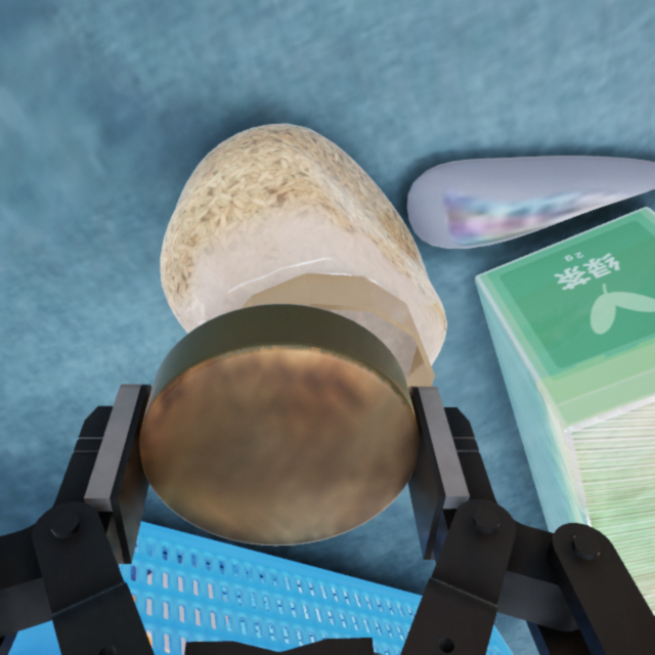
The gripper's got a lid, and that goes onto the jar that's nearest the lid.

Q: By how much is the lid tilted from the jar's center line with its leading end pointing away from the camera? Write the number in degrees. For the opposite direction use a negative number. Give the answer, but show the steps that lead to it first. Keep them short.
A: If it were straight, the lid would be seen about 44° from end-on
It's seen about 41° from end-on
Its rear end leans 44 - 41 = 3° toward the camera, so its leading end points away from the camera
=> 3
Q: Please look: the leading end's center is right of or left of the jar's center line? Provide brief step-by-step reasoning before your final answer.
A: Leading end at (281, 409), jar at (325, 394)
Gap along the axis ≈ 5.1 mm
Pushed straight on, it lands at (280, 396)
Its miss has a component of 45.4 px left
Scale that way ≈ 3.78 px/mm
Offset = 45.4 / 3.78 = 12.0 mm
=> left
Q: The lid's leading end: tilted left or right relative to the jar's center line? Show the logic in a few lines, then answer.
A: Leading end at (281, 409)
10 mm back along its center line: (281, 436)
If it were straight, that would be at (284, 437)
The difference has a component of 2.6 px left
At about 4.1 px/mm, that's 2.6 / 4.1 = 0.6 mm
Its rear end leans asin(0.6 / 10) = 3° that way, so its leading end points right
=> right
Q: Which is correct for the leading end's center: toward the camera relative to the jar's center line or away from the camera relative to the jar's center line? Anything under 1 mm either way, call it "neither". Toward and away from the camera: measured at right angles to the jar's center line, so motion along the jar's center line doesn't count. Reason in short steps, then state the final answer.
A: Leading end at (281, 409), jar at (325, 394)
Gap along the axis ≈ 5.1 mm
Pushed straight on, it lands at (280, 396)
Its miss has a component of 4.5 px toward the camera
Scale that way ≈ 2.79 px/mm
Offset = 4.5 / 2.79 = 1.6 mm
=> toward
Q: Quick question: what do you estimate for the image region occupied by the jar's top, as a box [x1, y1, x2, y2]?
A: [215, 303, 432, 467]
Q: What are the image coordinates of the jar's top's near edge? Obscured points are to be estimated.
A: (316, 304)
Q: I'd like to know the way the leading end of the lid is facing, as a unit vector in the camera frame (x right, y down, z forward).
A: [-0.06, -0.56, 0.83]
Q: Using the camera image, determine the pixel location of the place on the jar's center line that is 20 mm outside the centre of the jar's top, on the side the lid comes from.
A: (335, 450)
